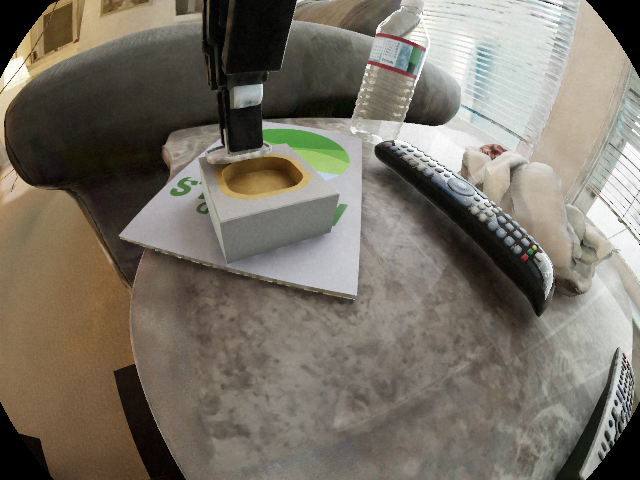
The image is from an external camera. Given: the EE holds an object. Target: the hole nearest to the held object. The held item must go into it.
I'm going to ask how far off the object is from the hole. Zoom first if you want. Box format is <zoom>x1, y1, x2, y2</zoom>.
<zoom>130, 60, 330, 260</zoom>
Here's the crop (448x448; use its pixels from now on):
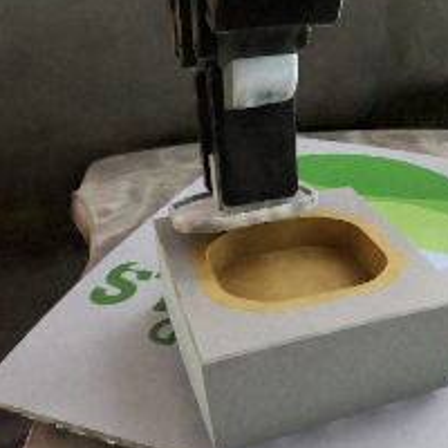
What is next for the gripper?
Swing the object's top 5° right and 10° to the near side, pivoting on its leading end. Shift the object 14.3 mm right and 14.6 mm to the near side. Then guide it straight in.
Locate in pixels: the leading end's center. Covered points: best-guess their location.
(242, 209)
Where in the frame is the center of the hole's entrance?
(295, 253)
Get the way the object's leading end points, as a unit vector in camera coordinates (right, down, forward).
[-0.02, 0.81, 0.59]
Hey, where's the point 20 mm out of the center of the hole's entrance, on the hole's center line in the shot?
(297, 182)
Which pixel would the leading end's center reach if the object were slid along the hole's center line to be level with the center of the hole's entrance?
(242, 229)
